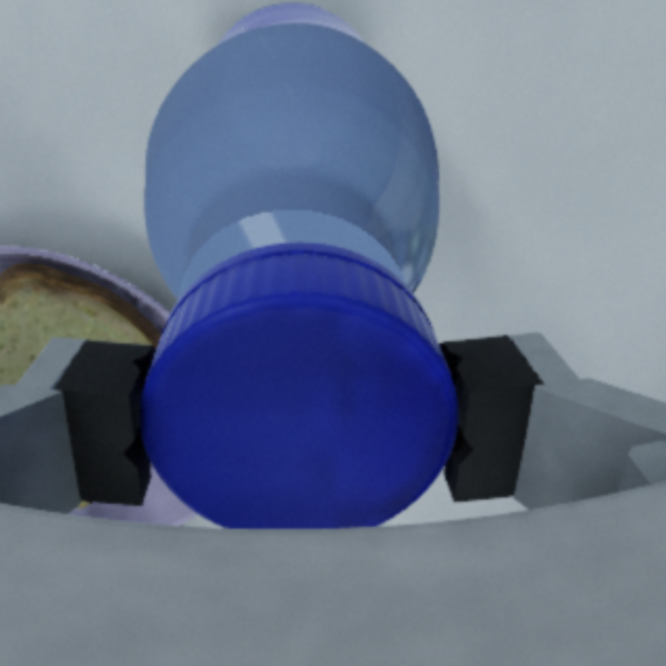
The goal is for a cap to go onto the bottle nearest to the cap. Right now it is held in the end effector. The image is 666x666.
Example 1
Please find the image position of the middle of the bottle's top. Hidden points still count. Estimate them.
(295, 315)

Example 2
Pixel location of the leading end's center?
(297, 369)

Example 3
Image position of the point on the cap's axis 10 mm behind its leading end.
(297, 404)

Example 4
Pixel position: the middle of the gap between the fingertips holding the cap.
(297, 384)

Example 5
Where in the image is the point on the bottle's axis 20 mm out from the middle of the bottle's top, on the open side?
(298, 395)

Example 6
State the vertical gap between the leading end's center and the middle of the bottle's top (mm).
4.5

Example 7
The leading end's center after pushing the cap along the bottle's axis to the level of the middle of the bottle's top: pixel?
(297, 352)

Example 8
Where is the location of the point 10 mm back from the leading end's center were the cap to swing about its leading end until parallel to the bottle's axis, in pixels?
(298, 410)

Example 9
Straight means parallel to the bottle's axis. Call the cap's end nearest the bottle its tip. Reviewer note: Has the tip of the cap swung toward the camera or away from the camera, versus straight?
The tip has swung 5° away from the camera.

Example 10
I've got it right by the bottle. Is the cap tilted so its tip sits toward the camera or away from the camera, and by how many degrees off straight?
Tip away from the camera, 5°

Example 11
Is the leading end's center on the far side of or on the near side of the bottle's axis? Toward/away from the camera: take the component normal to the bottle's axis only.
far side
